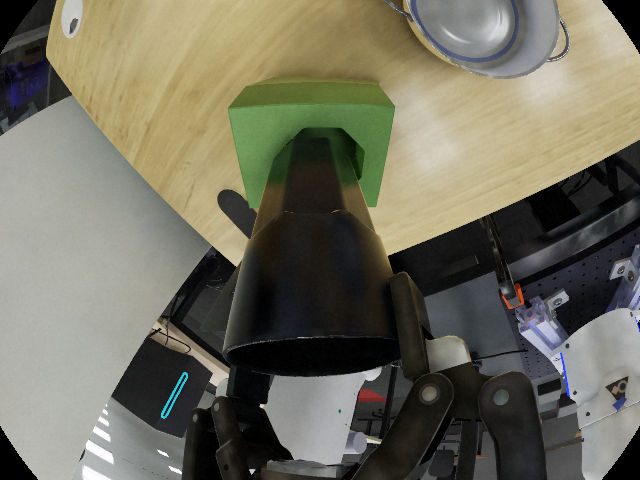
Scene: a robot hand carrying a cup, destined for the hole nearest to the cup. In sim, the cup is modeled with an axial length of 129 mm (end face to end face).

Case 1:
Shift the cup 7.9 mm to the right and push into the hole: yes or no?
Yes. It's already straight, so go ahead.

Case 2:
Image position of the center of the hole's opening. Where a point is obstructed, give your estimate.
(322, 164)

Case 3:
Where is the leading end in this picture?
(311, 168)

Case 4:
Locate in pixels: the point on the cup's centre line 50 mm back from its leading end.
(313, 219)

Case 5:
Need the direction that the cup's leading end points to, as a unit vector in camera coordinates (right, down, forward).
[-0.05, -0.78, 0.63]

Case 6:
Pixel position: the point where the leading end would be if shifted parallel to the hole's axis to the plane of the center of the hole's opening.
(311, 165)

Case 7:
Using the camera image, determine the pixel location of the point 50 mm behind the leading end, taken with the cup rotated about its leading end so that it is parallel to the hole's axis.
(310, 219)
